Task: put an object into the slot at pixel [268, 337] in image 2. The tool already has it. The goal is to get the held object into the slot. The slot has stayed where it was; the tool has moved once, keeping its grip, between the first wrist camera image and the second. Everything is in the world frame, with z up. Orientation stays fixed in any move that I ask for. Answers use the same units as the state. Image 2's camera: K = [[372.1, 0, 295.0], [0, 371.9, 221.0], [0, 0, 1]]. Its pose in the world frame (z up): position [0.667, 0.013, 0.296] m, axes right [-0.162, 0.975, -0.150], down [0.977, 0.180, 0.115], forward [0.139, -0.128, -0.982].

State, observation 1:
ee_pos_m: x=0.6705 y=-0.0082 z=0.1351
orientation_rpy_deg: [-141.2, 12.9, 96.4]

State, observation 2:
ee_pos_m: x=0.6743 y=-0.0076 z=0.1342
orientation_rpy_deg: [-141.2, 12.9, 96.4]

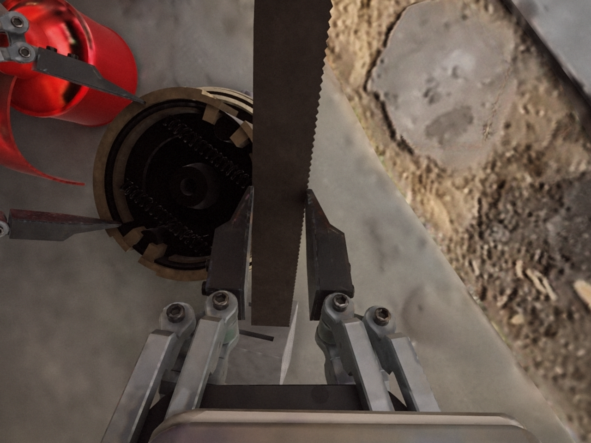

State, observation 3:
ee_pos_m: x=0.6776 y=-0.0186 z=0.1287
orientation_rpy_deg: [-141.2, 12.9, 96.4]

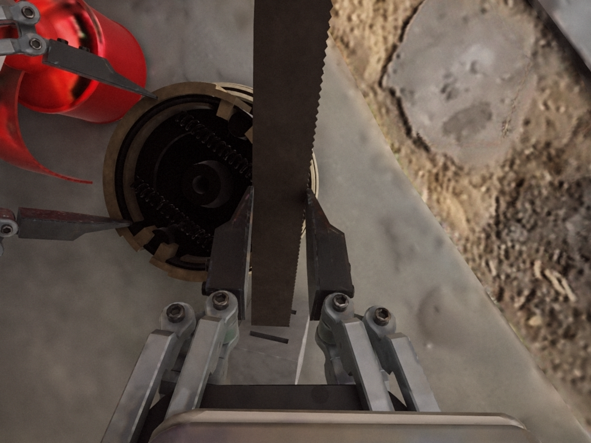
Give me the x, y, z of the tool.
x=0.6776 y=-0.0186 z=0.1287

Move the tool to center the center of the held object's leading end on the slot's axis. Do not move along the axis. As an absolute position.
x=0.6763 y=-0.0198 z=0.1259

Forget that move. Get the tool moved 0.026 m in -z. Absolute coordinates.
x=0.6776 y=-0.0186 z=0.1027

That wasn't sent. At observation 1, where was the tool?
x=0.6705 y=-0.0082 z=0.1351
